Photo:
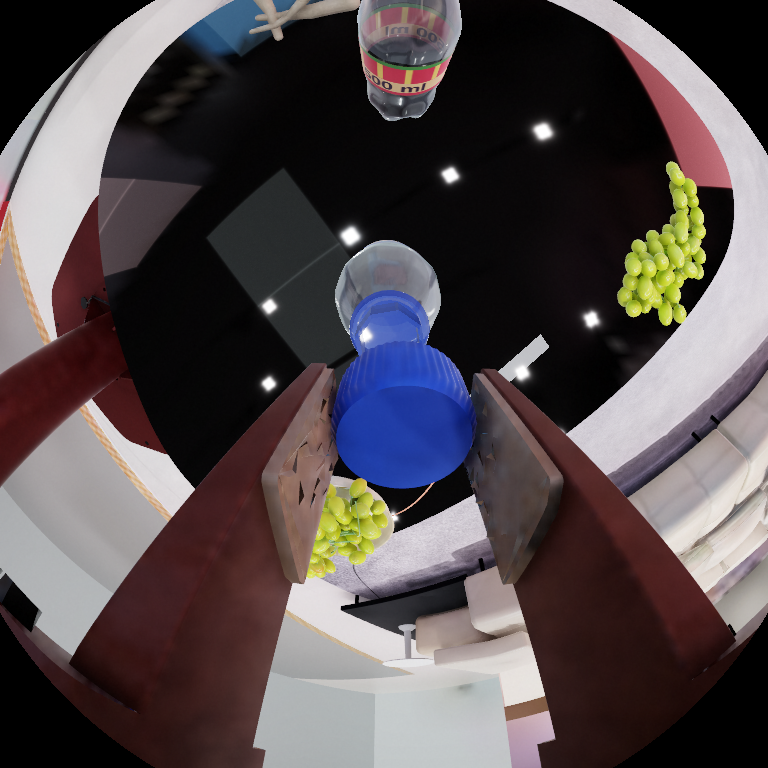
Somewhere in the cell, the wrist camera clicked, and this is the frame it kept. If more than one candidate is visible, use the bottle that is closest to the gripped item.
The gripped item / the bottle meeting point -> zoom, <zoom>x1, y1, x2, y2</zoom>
<zoom>260, 220, 520, 480</zoom>
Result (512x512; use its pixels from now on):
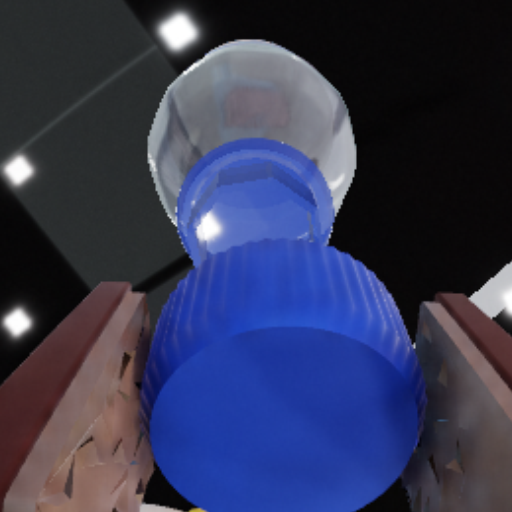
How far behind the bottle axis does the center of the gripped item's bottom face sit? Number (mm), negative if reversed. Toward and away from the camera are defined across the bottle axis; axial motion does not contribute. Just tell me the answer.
0
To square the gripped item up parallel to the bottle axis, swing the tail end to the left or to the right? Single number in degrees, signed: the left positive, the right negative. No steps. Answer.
-1
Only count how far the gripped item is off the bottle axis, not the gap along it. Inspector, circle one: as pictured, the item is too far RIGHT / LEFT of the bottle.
Right
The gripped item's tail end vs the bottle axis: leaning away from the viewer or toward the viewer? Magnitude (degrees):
away, 3°
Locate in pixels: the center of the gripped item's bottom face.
(279, 353)
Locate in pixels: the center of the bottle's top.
(256, 244)
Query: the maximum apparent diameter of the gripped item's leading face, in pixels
248 px
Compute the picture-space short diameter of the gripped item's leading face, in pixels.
207 px
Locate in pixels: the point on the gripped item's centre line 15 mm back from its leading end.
(284, 435)
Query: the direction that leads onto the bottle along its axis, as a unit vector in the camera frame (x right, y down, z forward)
[0.00, -0.47, 0.88]
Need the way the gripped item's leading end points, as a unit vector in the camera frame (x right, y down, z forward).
[0.01, -0.51, 0.86]
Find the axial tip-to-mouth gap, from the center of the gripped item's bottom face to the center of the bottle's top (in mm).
37 mm
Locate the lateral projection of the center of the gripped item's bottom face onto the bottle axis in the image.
(260, 353)
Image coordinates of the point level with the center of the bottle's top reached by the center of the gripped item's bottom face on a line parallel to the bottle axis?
(269, 245)
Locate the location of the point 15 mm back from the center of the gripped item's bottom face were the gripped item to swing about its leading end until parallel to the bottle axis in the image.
(286, 430)
